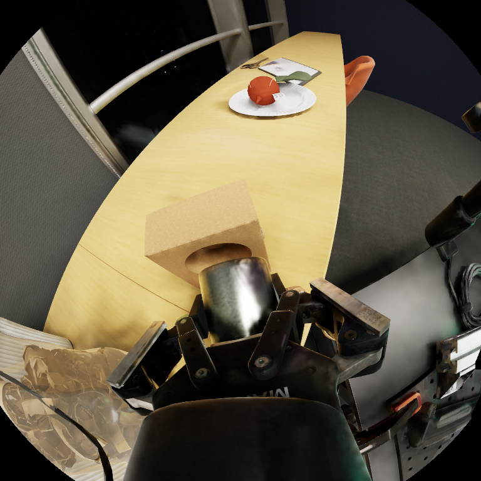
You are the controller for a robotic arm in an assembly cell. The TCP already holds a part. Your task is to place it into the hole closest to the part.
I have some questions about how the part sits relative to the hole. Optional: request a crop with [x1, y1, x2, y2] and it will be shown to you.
[150, 210, 320, 380]
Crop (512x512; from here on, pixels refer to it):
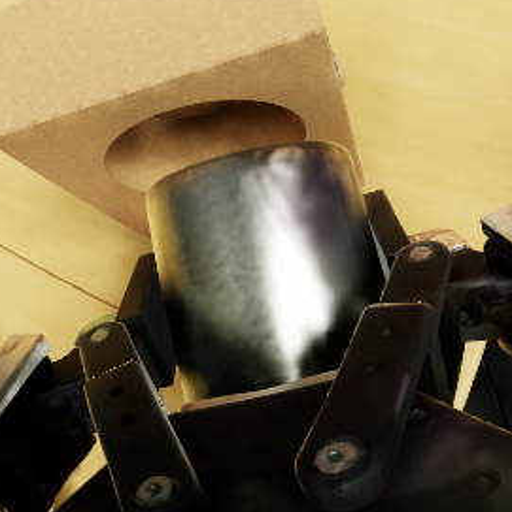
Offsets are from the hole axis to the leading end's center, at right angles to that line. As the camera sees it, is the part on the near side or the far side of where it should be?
the near side
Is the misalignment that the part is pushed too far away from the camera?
No
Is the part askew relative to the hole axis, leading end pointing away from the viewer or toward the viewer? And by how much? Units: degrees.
toward, 11°
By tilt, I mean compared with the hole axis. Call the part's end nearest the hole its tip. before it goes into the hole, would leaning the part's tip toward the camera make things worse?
yes
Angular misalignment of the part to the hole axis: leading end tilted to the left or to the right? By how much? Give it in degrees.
left, 1°
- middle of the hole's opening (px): x=206, y=153
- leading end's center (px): x=246, y=171
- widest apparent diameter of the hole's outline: 205 px
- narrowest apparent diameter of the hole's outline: 88 px
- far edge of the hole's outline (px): x=216, y=189
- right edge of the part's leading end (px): x=346, y=148
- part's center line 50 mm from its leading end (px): x=290, y=350
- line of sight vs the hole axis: 66°
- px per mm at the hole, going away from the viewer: 1.4
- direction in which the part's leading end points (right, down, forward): [-0.23, -0.92, 0.31]
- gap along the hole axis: 10.9 mm
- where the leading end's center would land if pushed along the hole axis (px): x=238, y=136
